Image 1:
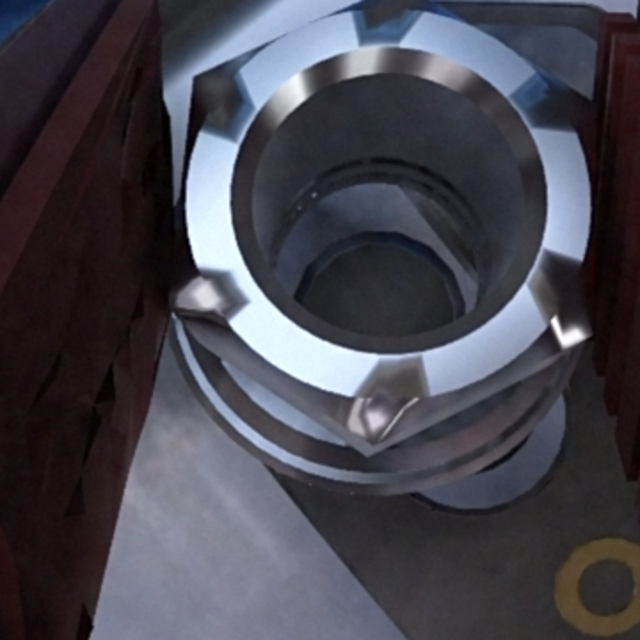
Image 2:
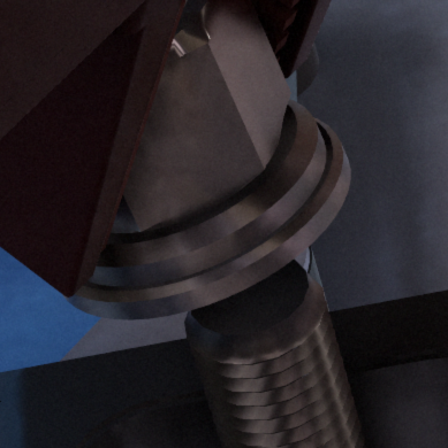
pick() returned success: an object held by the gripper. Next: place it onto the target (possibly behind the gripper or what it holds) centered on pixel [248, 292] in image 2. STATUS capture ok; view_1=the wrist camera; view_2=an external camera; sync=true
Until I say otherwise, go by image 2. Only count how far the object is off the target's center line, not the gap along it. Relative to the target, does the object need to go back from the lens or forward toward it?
Forward toward the lens, 2 mm.
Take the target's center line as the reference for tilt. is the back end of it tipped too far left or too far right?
left
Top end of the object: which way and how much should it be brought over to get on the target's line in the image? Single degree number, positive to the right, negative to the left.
7°
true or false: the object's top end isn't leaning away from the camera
false
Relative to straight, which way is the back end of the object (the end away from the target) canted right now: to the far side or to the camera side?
Far side
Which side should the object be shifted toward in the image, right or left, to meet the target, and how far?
Right, 2 mm
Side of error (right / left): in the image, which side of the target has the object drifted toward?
Left
